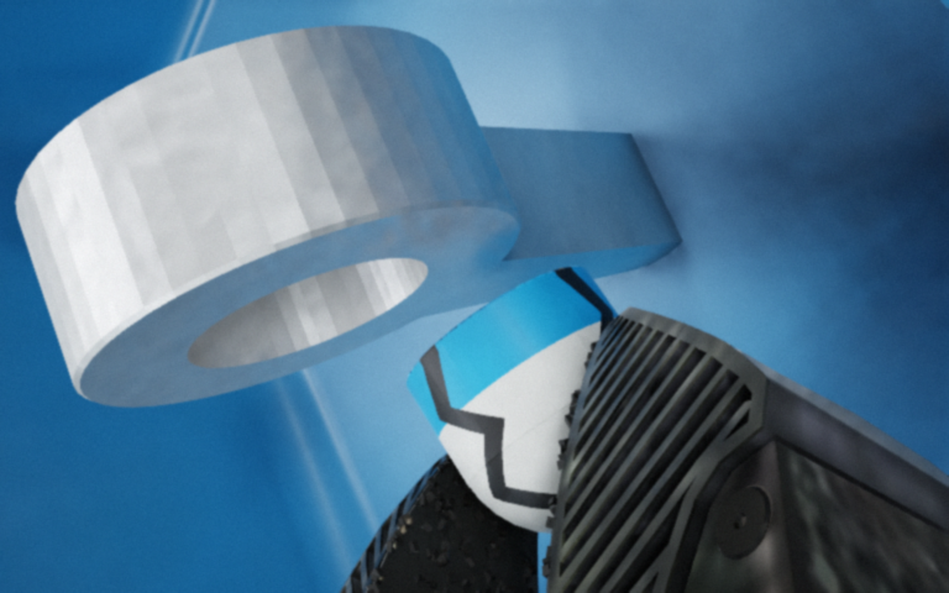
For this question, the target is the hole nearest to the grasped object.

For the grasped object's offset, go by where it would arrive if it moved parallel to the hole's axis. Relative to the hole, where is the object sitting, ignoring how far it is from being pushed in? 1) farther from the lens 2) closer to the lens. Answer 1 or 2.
2
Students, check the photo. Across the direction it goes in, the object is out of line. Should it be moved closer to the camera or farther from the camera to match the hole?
Farther
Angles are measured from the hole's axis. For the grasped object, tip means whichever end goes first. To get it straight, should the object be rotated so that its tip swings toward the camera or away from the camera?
Toward the camera
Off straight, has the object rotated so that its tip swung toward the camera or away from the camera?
Away from the camera
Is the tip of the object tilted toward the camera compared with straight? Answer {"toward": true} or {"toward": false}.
{"toward": false}
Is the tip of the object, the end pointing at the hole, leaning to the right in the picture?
No
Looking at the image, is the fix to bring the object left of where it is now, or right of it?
The fix is to bring it left.
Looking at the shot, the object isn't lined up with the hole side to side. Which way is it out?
Right
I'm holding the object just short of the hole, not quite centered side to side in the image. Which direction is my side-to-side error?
Rightward.
